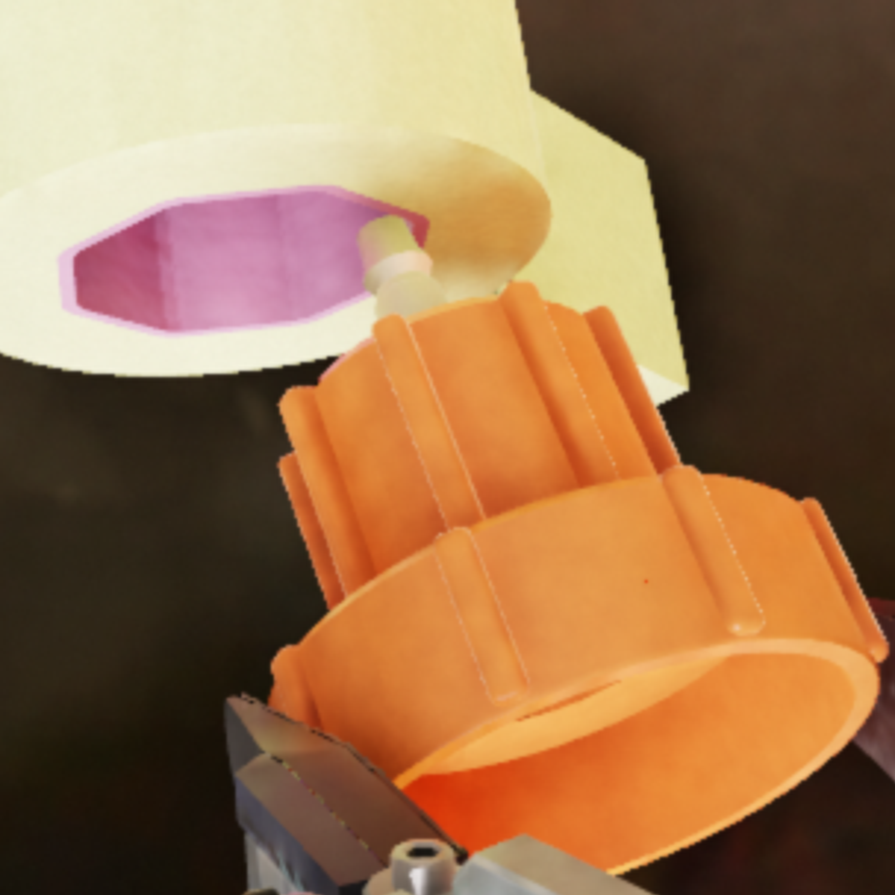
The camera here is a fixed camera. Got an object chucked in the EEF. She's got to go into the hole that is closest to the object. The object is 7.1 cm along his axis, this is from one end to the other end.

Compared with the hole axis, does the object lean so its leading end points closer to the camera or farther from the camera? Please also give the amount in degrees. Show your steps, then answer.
If it were straight, the object would be seen about 68° from end-on
It's seen about 59° from end-on
Its back end leans 68 - 59 = 9° closer to the camera, so its leading end points farther from the camera
So: farther, 9°

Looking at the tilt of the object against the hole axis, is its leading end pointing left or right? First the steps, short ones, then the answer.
Leading end at (380, 231)
50 mm back along its center line: (531, 607)
If it were straight, that would be at (444, 651)
The difference has a component of 89.8 px right
At about 9.32 px/mm, that's 89.8 / 9.32 = 9.6 mm
Its back end leans asin(9.6 / 50) = 11° that way, so its leading end points left
So: left

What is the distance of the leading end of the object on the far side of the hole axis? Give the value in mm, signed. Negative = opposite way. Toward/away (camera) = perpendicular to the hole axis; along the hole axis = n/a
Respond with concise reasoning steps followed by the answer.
Leading end at (380, 231), hole at (242, 265)
Gap along the axis ≈ 3.0 mm
Pushed straight in, it lands at (377, 207)
Its miss has a component of 39.0 px closer to the camera
Scale that way ≈ 3.23 px/mm
Offset = 39.0 / 3.23 = 12.1 mm
So: -12.1

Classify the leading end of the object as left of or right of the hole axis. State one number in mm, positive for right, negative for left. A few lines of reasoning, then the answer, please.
Leading end at (380, 231), hole at (242, 265)
Gap along the axis ≈ 3.0 mm
Pushed straight in, it lands at (377, 207)
Its miss has a component of 141.6 px right
Scale that way ≈ 8.41 px/mm
Offset = 141.6 / 8.41 = 16.8 mm
So: 16.8
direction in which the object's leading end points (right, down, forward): [-0.29, -0.79, 0.54]
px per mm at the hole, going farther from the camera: 3.1
